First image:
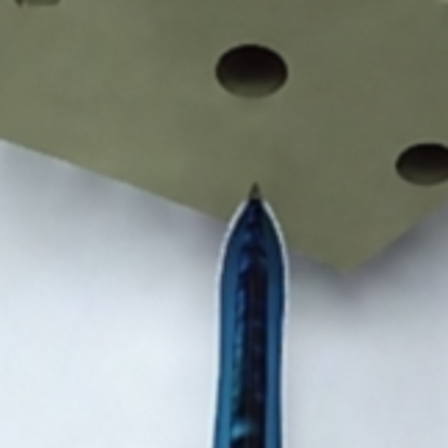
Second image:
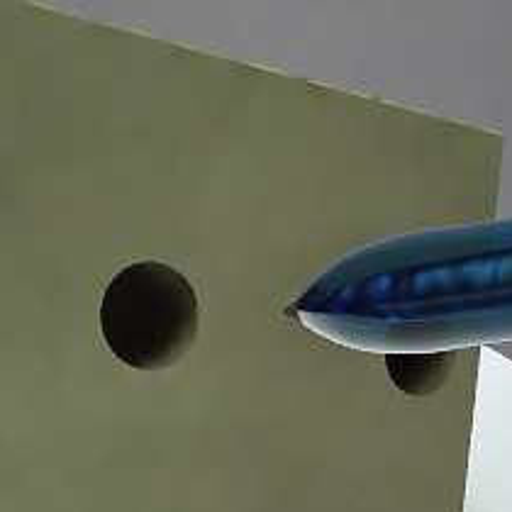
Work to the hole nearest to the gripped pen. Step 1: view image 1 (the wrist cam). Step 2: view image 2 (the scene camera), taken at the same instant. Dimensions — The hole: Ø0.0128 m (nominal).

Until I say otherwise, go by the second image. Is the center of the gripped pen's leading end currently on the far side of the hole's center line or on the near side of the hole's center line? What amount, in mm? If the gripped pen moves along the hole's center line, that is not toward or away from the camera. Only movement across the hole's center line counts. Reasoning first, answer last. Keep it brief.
The second image: leading end at (285, 311), hole at (151, 316)
The first image: leading end at (255, 183), hole at (251, 72)
Let g be the gap along the axis, d the offset away from the second image's camera, and s the offset downward in the second image
s ≈ -0.5 mm
In the second image it looks 12.9 mm out along the axis: 0.42 g + 0.91 d = 12.9
In the first image it looks 17.5 mm out along the axis: 0.64 g + 0.3 d + 0.71 s = 17.5
Solving: g = 27.1 mm, d = 1.7 mm
Answer: far side, 1.7 mm
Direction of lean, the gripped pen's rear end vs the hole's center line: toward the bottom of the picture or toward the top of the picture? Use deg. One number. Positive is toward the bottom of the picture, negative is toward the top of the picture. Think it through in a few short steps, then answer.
Leading end at (285, 311)
20 mm back along its center line: (413, 293)
If it were straight, that would be at (416, 310)
The difference has a component of 17.1 px toward the top of the picture
At about 12.48 px/mm, that's 17.1 / 12.48 = 1.4 mm
Its rear end leans asin(1.4 / 20) = 4° that way, so its leading end points toward the bottom of the picture
Answer: -4
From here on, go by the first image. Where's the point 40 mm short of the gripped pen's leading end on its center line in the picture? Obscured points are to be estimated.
(248, 404)
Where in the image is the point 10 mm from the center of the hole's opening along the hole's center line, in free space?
(249, 108)
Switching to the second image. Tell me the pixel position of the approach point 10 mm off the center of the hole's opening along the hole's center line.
(189, 316)
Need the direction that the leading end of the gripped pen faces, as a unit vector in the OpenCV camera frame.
[-0.50, -0.03, 0.86]
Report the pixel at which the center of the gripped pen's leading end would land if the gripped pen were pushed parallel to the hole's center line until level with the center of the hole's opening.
(162, 312)
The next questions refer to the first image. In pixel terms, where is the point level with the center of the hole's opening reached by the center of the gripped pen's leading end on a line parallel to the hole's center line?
(260, 73)
